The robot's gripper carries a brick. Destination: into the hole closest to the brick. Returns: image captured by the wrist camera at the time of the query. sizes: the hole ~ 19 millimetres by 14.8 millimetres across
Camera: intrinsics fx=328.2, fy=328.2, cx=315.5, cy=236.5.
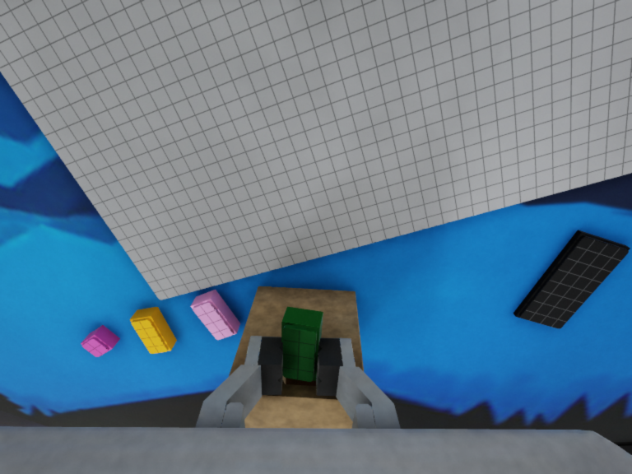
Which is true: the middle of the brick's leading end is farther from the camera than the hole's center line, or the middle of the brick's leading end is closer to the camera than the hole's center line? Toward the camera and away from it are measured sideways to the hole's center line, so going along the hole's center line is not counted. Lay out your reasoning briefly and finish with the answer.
Leading end at x=300, y=371, hole at x=303, y=371
Gap along the axis ≈ 3.2 mm
Pushed straight in, it lands at x=300, y=376
Its miss has a component of 4.7 px closer to the camera
Scale that way ≈ 1.8 px/mm
Offset = 4.7 / 1.8 = 2.6 mm
So: closer
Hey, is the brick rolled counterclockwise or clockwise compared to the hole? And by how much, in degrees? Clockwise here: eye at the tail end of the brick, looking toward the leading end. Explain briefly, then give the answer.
Across its leading end, its midline runs from x=283, y=368 to x=317, y=374
Matched to the hole, that would run from x=282, y=370 to x=317, y=372
So it's rolled about 7° clockwise
So: clockwise, 7 deg
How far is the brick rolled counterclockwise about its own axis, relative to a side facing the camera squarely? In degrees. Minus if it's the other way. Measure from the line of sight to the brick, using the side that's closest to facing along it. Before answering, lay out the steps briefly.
Across its leading end, its midline runs from x=283, y=368 to x=317, y=374
Square to the camera, that would run from x=282, y=370 to x=317, y=371
So it's rolled about 10° clockwise
So: -10
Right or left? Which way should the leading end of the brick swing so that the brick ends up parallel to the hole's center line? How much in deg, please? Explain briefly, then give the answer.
Leading end at x=300, y=371
30 mm back along its center line: x=302, y=321
If it were straight, that would be at x=301, y=321
The difference has a component of 1.2 px right
At about 2.41 px/mm, that's 1.2 / 2.41 = 0.5 mm
Its tail end leans asin(0.5 / 30) = 1° that way, so its leading end points left
So: right, 1 deg
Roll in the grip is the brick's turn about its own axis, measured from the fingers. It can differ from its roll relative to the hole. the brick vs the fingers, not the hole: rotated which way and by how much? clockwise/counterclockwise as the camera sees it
clockwise, 11°
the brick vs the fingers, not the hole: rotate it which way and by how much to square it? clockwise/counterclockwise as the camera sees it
counterclockwise, 11°
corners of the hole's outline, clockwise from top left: x=285, y=357, x=324, y=360, x=323, y=386, x=281, y=384
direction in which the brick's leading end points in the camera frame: [-0.05, 0.88, 0.47]
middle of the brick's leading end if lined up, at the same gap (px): x=303, y=366
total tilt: 1 deg
